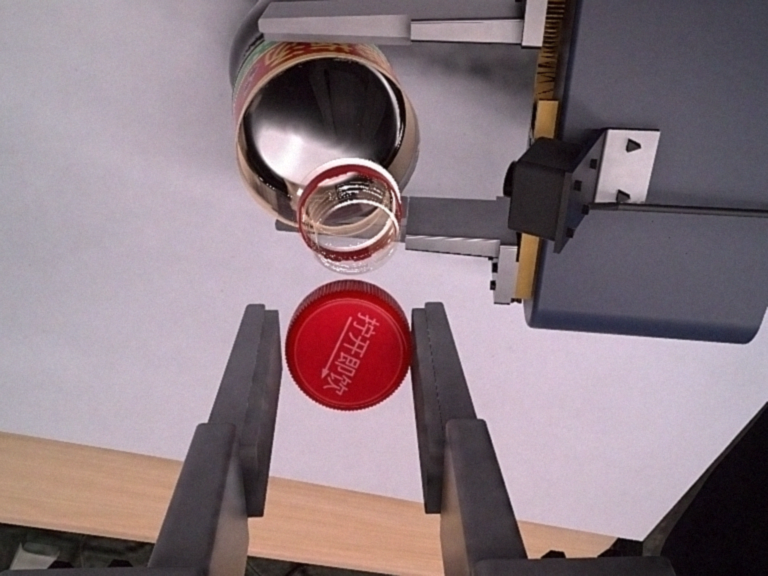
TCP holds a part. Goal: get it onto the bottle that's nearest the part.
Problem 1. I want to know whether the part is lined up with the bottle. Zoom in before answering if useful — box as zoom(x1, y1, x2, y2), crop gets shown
zoom(190, 170, 530, 510)
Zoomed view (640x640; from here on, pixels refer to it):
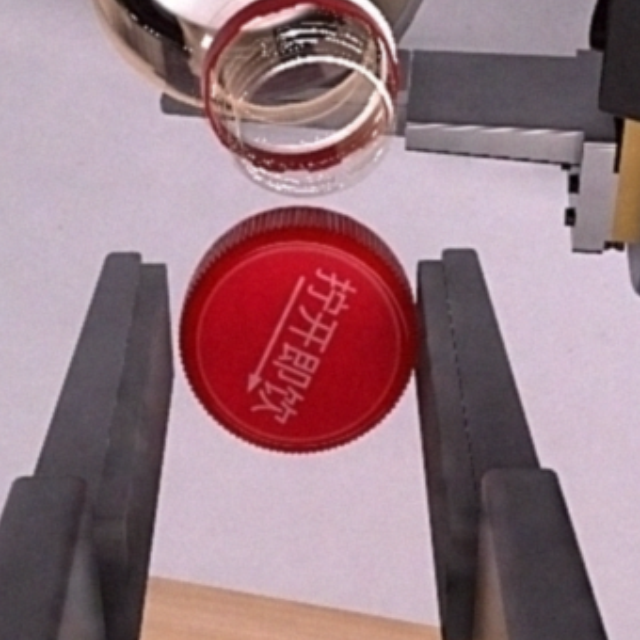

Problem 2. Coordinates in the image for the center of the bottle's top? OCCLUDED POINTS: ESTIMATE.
(313, 128)

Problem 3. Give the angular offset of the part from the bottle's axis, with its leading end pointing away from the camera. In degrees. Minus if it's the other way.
24

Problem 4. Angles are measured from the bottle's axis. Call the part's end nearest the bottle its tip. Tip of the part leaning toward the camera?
No

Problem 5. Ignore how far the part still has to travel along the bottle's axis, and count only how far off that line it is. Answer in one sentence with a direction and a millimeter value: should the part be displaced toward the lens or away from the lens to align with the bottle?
It should be displaced 4.6 mm toward the lens.

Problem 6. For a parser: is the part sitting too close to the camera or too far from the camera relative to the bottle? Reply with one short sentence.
It is too far from the camera.

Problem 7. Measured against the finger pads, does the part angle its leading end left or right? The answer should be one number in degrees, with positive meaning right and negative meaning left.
0

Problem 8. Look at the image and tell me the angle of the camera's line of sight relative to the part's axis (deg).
16°

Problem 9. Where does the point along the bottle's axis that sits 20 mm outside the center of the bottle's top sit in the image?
(336, 204)

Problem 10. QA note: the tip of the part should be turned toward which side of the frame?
Left

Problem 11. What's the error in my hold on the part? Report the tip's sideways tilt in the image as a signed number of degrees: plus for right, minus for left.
4°

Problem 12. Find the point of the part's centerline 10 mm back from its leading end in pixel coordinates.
(298, 339)

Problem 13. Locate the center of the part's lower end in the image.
(300, 317)

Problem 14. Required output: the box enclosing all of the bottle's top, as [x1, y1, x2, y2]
[228, 53, 396, 199]

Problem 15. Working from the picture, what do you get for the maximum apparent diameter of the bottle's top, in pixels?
171 px

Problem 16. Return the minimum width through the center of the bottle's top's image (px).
143 px

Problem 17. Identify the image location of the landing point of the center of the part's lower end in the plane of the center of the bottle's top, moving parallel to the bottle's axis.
(264, 169)

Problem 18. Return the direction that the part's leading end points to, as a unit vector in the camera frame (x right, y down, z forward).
[-0.03, -0.21, 0.98]
